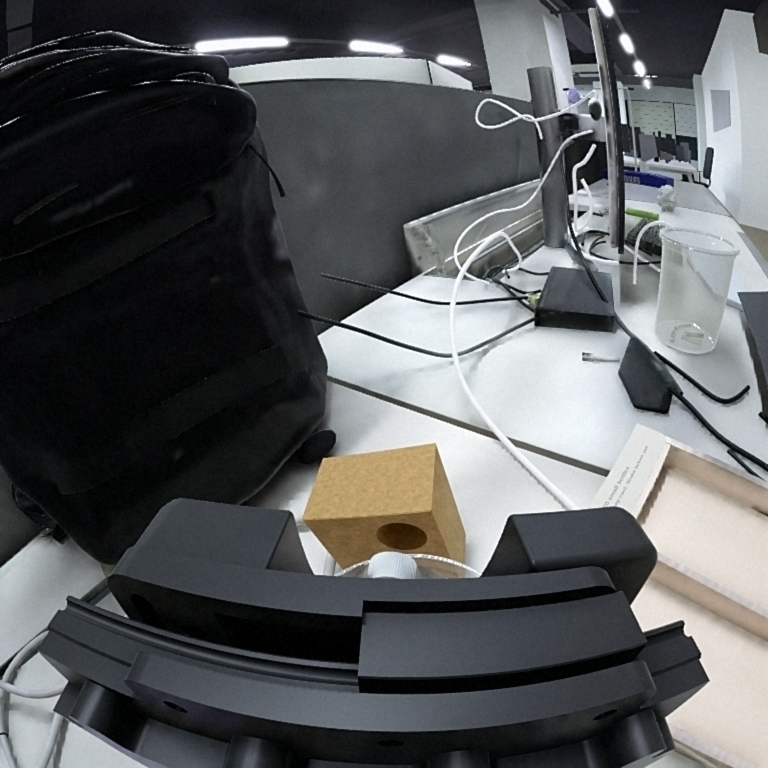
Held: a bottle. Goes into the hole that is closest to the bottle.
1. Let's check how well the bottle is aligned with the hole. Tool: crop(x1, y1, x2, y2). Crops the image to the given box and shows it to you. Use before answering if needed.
crop(310, 450, 470, 610)
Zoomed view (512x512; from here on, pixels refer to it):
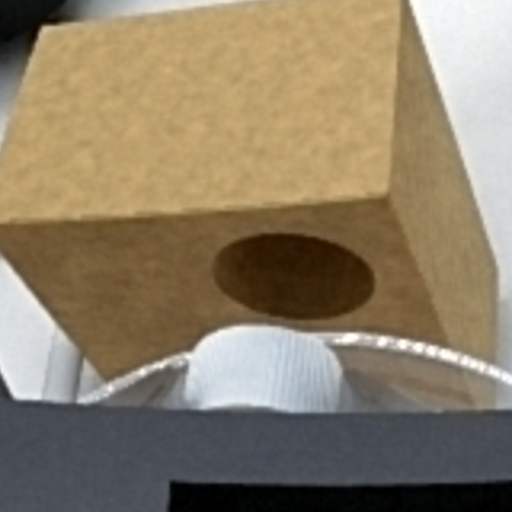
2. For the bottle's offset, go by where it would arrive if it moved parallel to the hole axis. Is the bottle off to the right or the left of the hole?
It's off to the left.
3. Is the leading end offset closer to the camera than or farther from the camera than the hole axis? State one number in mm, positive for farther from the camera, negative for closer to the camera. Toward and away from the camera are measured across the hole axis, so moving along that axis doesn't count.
-13.4
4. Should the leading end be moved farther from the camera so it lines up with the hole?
yes
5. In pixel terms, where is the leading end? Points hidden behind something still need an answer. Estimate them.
(266, 365)
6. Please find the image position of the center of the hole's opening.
(293, 279)
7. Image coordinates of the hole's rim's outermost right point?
(375, 288)
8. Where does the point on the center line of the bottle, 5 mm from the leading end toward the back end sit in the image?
(262, 394)
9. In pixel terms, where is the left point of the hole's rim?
(211, 267)
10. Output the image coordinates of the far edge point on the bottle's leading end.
(261, 404)
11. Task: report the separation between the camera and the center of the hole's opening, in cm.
19.9 cm
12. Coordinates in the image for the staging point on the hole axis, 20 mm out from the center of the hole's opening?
(277, 388)
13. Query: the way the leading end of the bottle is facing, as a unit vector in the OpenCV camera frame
[0.12, -0.48, 0.87]
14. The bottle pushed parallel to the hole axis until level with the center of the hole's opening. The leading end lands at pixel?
(286, 231)
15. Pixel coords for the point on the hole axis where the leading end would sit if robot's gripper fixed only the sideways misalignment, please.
(275, 407)
